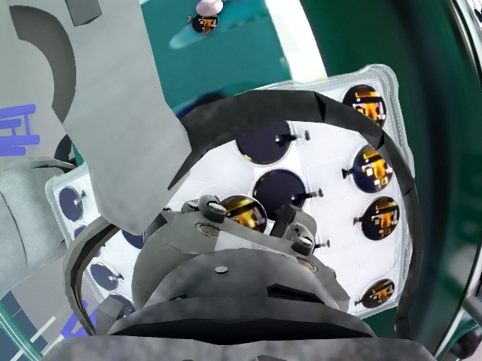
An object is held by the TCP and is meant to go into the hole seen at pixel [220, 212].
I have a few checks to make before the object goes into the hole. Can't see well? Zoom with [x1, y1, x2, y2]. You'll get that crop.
[140, 140, 290, 290]
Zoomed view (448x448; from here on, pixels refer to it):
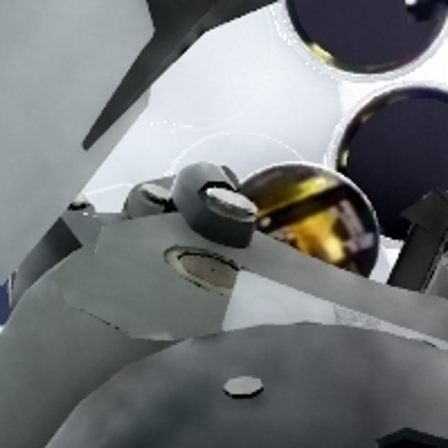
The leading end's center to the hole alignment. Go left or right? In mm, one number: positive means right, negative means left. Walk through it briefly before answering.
Leading end at [298, 238], hole at [241, 214]
Gap along the axis ≈ 4.0 mm
Pushed straight in, it lands at [299, 232]
Its miss has a component of 61.1 px right
Scale that way ≈ 3.48 px/mm
Offset = 61.1 / 3.48 = 17.6 mm
Answer: -17.6
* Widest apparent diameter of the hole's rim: 169 px
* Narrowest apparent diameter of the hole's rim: 153 px
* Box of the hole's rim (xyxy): [160, 134, 326, 290]
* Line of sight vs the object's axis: 25°
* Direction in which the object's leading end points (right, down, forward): [0.11, -0.23, 0.97]
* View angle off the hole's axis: 23°
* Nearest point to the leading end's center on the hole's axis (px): [239, 219]
